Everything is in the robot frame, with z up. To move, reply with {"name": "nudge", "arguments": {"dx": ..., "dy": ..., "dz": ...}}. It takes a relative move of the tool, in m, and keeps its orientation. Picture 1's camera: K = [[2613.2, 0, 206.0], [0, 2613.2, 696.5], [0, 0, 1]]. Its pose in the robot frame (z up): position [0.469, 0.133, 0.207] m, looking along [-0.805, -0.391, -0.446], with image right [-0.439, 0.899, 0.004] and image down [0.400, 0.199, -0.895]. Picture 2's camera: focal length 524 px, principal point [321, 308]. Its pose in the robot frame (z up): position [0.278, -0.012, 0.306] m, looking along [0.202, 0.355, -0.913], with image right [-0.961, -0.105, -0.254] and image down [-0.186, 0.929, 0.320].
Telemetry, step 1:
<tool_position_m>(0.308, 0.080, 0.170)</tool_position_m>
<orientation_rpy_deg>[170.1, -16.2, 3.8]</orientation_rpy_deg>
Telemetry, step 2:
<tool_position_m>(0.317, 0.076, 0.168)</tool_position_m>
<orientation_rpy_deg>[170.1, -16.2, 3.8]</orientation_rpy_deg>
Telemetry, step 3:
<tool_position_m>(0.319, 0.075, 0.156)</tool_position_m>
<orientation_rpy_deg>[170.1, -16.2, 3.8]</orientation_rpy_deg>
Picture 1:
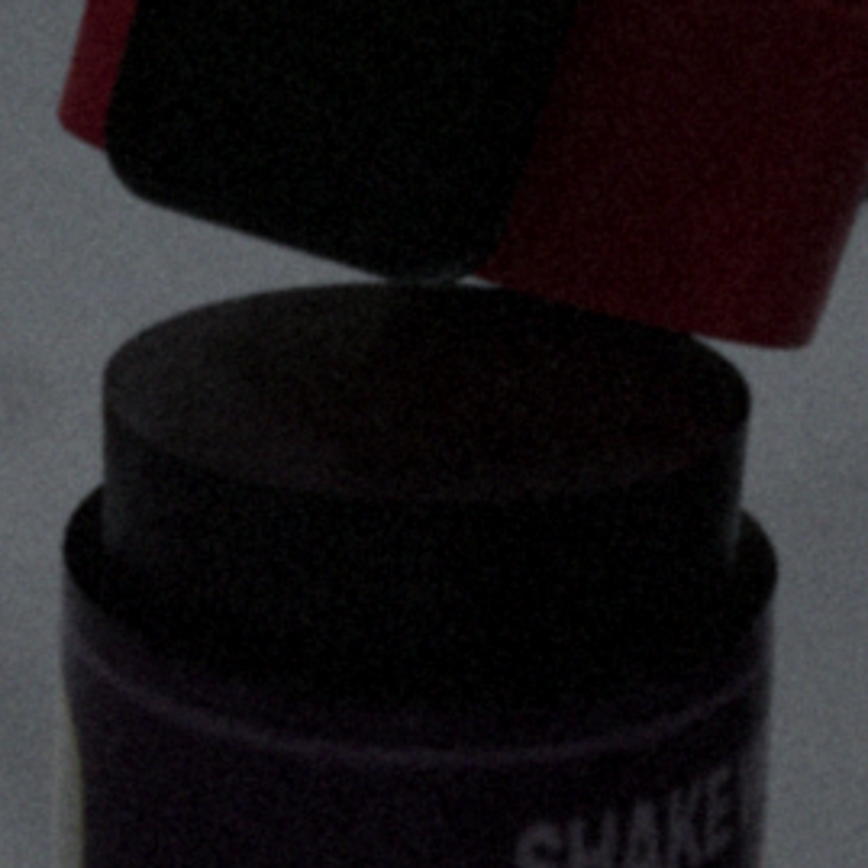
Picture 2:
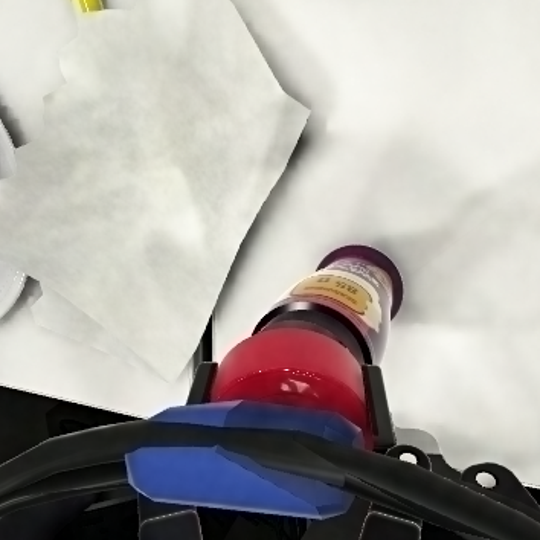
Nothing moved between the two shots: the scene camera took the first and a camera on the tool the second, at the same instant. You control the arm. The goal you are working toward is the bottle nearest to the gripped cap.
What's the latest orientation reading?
[170.1, -16.2, 3.8]
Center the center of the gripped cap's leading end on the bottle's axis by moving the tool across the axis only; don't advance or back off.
{"name": "nudge", "arguments": {"dx": 0.000, "dy": 0.000, "dz": 0.000}}
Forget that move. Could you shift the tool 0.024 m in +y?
{"name": "nudge", "arguments": {"dx": 0.000, "dy": 0.024, "dz": 0.000}}
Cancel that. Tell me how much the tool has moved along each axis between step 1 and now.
(0.011, -0.005, -0.014)
